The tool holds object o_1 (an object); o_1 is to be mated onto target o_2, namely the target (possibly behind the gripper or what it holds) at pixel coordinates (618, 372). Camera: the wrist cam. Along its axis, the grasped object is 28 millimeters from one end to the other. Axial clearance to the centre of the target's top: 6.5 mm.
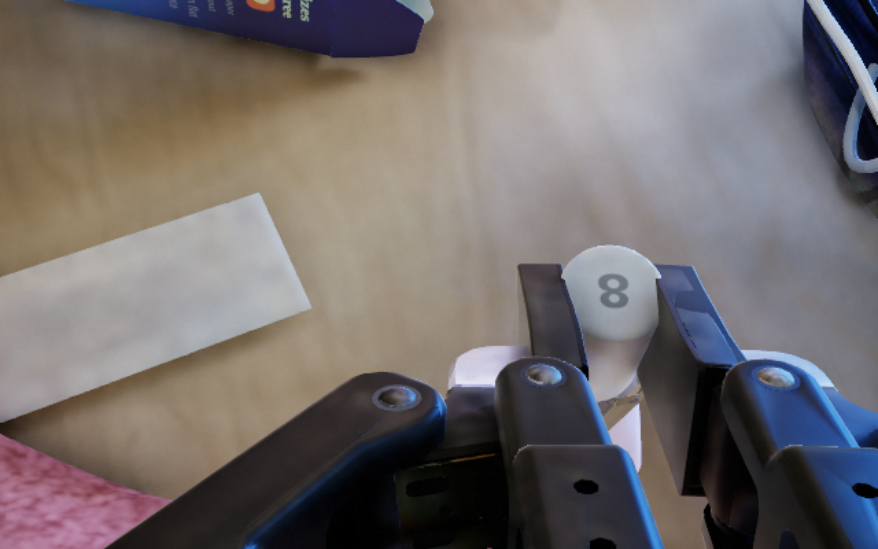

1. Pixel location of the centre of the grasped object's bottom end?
(589, 356)
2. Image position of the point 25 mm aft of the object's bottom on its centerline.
(611, 297)
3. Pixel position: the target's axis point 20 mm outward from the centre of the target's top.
(652, 336)
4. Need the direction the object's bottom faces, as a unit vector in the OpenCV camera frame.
[-0.01, 0.45, 0.89]
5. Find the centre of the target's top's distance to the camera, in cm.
19.8 cm
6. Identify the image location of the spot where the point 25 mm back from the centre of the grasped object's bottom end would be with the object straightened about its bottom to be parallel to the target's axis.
(630, 306)
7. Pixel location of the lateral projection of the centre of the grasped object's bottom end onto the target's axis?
(628, 361)
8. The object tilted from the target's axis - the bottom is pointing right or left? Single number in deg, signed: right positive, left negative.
7
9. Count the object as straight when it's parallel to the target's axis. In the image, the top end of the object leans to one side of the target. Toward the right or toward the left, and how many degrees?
Toward the left, 7°
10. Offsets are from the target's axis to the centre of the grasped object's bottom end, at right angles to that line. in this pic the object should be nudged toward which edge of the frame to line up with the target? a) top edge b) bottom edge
b
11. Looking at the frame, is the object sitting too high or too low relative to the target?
Too high
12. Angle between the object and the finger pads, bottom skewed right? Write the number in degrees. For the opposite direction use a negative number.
0
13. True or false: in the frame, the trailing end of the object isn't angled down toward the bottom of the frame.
True
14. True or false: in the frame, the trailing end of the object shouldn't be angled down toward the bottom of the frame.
False
